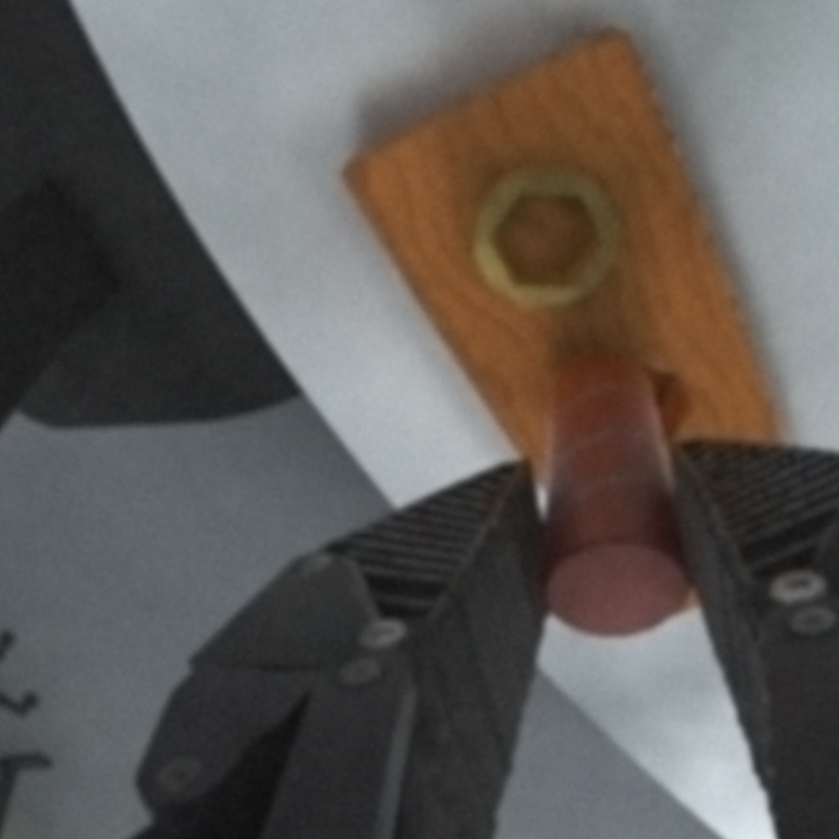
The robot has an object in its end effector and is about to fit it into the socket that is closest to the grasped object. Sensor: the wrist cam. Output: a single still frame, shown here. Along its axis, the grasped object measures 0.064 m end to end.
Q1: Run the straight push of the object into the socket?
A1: No. Swing the object's back end 4° to the right and 6° away from the viewer, pivoting on its leading end. Shift the object 7.5 mm to the right and 12.4 mm away from the viewer. Then guide it straight in.
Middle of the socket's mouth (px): (637, 410)
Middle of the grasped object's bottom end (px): (600, 394)
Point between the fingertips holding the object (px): (610, 517)
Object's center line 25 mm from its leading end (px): (605, 455)
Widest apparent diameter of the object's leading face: 102 px
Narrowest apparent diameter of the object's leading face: 88 px
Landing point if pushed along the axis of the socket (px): (597, 379)
